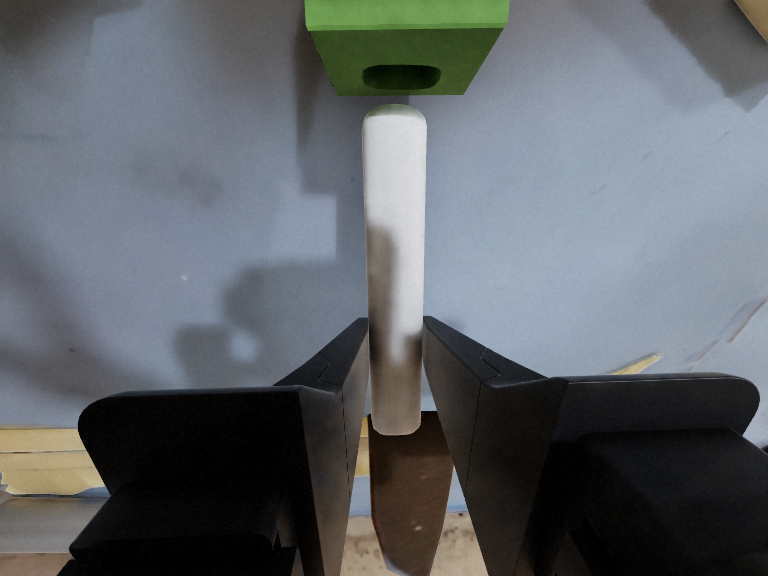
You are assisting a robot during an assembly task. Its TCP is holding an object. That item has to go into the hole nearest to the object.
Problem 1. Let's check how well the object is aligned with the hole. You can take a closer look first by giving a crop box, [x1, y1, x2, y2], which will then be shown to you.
[260, 0, 570, 310]
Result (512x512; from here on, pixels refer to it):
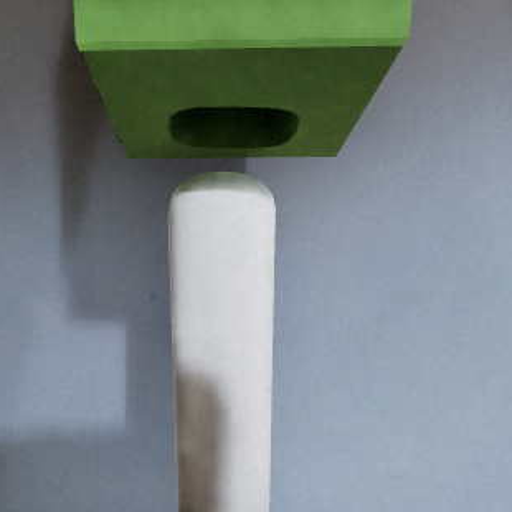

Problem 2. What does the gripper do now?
Shift the object 2 mm right and 11 mm closer to the camera. Then slide it straight in.
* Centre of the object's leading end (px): [221, 174]
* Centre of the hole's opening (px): [233, 129]
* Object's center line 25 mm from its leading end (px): [221, 317]
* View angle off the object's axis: 73°
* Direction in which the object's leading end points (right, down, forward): [-0.01, -0.97, -0.26]
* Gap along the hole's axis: 3 mm
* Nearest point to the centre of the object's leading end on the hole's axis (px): [232, 148]
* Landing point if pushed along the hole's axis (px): [221, 157]
